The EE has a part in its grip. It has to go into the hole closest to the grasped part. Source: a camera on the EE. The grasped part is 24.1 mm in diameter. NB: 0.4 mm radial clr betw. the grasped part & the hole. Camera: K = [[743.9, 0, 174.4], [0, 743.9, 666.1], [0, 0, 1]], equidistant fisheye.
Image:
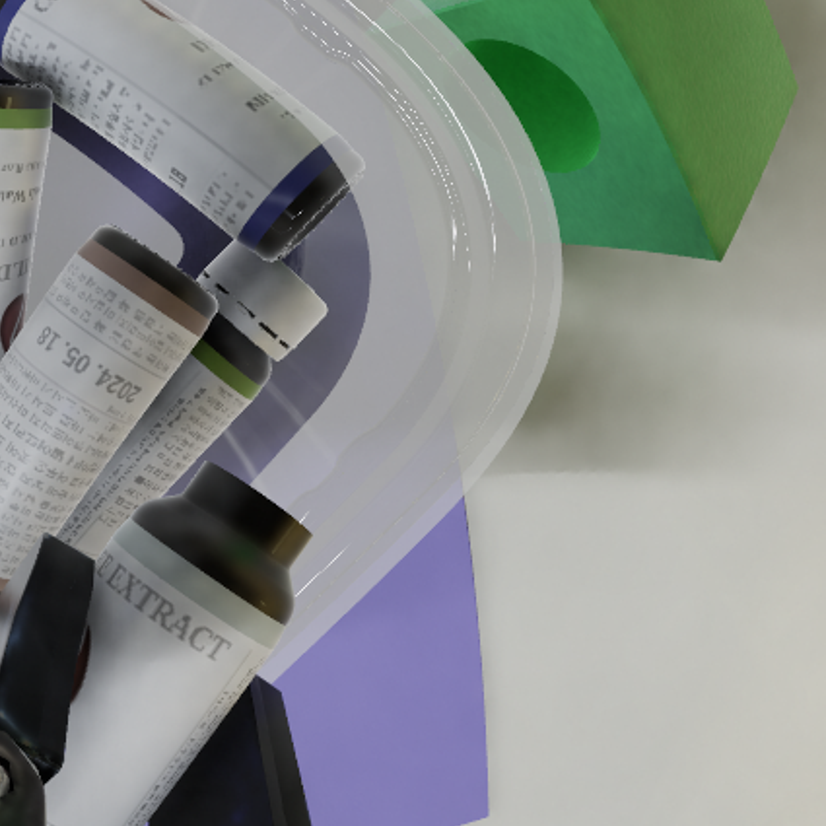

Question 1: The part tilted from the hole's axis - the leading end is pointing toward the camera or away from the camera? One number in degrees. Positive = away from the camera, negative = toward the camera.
-1
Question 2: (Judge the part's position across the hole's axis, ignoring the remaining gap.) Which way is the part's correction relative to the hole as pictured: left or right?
Left
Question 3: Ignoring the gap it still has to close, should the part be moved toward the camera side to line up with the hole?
Yes
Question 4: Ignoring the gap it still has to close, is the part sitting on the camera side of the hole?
No
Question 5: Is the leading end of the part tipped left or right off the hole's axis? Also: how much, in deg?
0°
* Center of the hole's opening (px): (519, 108)
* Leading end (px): (259, 498)
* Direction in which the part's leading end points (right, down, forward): [0.57, -0.80, -0.17]
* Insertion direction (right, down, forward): [0.57, -0.81, -0.15]
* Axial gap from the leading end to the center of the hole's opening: 70 mm
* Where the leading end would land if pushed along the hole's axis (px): (526, 125)
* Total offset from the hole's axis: 3 mm
